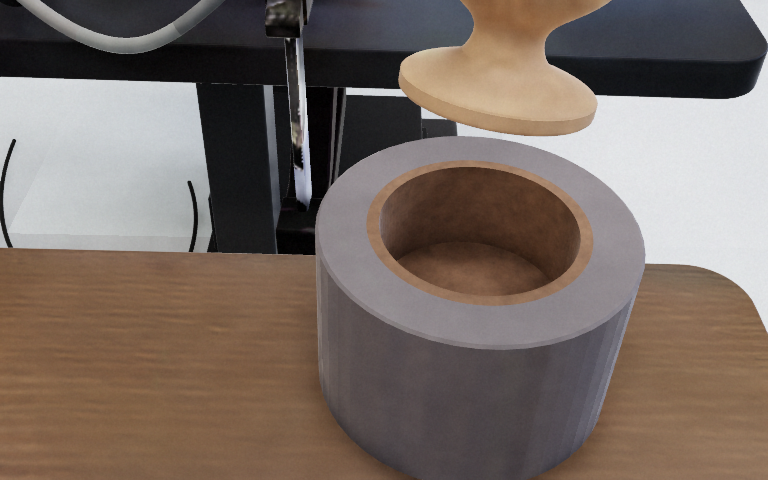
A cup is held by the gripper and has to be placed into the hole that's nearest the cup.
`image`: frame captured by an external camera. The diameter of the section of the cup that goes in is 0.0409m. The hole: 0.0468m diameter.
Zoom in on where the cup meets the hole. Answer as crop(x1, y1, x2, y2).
crop(280, 0, 740, 460)
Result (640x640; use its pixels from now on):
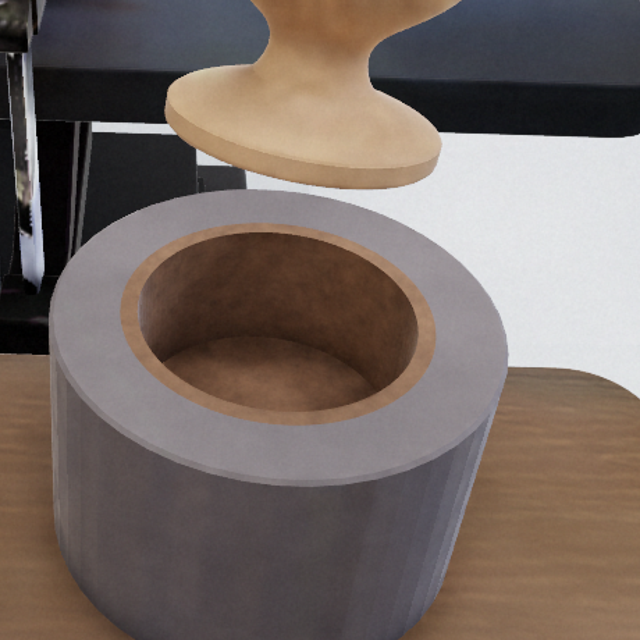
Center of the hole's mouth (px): (277, 314)
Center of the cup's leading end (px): (299, 137)
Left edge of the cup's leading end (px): (165, 110)
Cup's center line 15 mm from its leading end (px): (321, 38)
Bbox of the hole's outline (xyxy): [137, 232, 418, 411]
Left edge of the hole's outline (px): (139, 296)
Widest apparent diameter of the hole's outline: 281 px
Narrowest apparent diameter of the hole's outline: 177 px
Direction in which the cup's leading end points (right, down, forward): [-0.15, 0.87, 0.48]
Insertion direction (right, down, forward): [-0.03, 0.76, 0.65]
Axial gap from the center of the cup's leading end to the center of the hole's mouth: 34.3 mm
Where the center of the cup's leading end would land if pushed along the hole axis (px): (275, 314)
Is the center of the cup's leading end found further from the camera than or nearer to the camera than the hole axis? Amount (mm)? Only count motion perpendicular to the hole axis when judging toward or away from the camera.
Nearer, 0.1 mm
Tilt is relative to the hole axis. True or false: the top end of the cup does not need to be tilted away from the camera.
True
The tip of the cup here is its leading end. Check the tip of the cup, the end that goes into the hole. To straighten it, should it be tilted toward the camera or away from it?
Away from it
